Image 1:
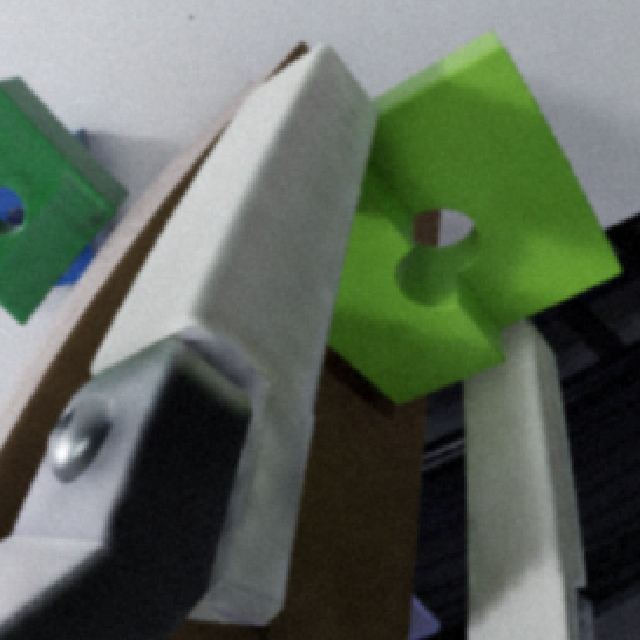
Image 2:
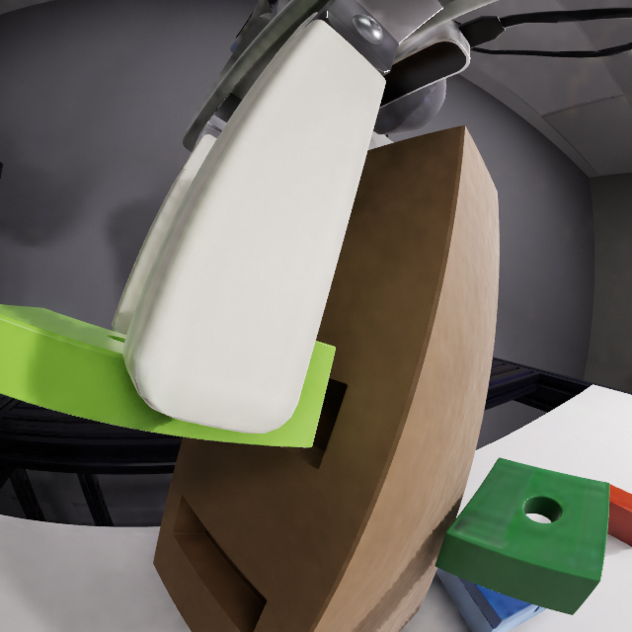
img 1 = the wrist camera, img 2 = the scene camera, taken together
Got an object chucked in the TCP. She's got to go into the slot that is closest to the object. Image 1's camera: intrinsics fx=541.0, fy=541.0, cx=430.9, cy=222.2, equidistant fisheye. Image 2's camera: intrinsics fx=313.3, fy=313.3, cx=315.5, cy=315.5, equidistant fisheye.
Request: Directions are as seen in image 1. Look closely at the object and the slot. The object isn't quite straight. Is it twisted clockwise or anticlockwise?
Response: anticlockwise
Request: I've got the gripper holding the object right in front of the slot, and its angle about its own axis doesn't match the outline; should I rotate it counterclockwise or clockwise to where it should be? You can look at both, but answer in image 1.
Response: Rotate it 3° clockwise.
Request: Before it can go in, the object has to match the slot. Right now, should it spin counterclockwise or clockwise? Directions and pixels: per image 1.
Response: clockwise
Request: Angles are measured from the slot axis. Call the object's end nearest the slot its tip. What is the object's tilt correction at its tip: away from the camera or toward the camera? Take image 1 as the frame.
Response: The tip needs 6° away from the camera.
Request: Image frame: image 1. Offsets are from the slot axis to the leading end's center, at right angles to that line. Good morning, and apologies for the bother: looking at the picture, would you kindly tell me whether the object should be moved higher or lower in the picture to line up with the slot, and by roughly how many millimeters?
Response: Lower, by 3.9 mm
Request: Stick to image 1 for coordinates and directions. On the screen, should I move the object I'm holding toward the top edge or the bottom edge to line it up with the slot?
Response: bottom
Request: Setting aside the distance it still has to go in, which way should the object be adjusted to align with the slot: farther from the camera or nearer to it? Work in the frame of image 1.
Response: Farther
